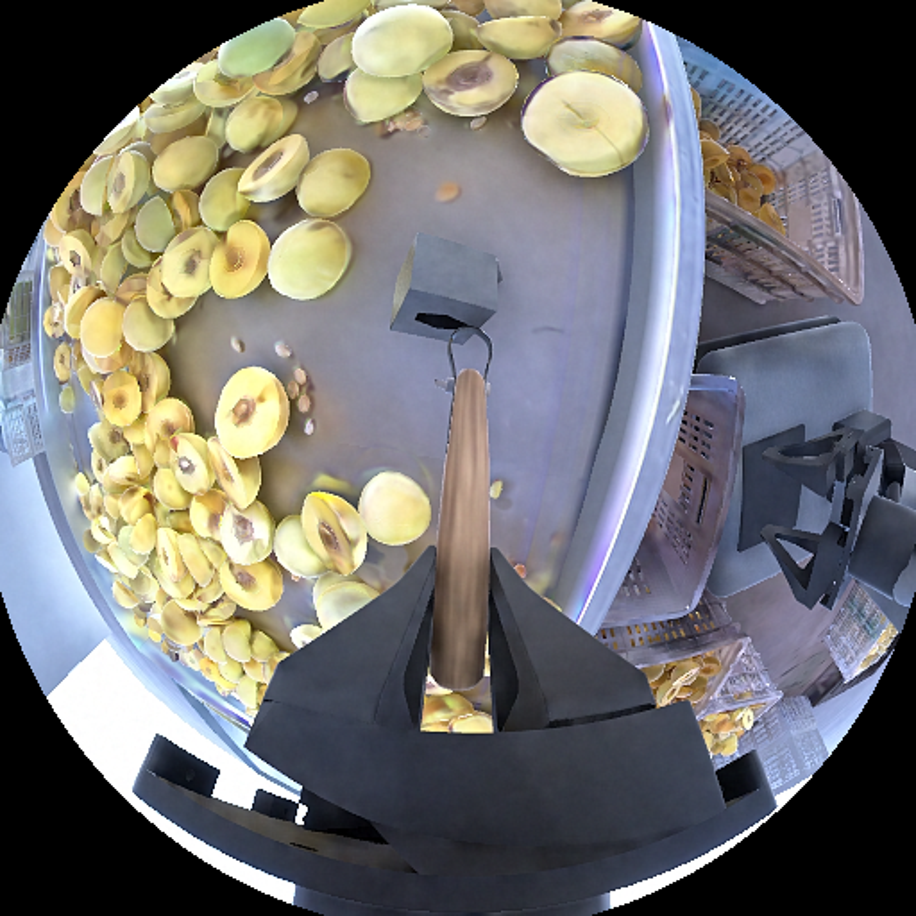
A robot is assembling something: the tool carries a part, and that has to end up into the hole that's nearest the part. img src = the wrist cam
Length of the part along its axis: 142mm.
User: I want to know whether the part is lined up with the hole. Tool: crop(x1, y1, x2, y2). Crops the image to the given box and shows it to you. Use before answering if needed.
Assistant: crop(360, 250, 580, 470)
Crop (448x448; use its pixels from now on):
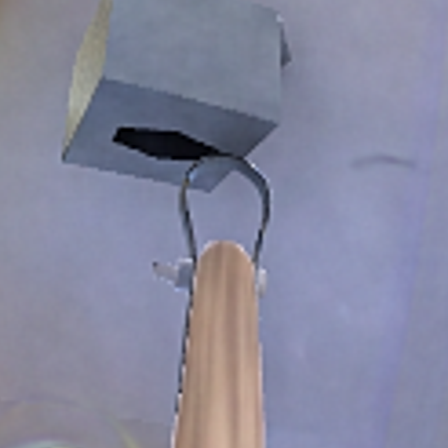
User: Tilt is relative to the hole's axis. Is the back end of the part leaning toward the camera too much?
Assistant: Yes
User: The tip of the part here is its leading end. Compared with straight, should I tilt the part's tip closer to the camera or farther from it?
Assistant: Closer to the camera.
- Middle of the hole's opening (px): (166, 145)
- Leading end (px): (226, 158)
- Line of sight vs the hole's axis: 58 deg
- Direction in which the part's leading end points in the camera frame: [0.04, -0.96, 0.27]
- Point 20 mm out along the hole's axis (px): (161, 226)
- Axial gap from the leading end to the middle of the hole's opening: 3 mm
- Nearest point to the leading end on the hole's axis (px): (165, 157)
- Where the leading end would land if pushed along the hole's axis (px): (227, 146)
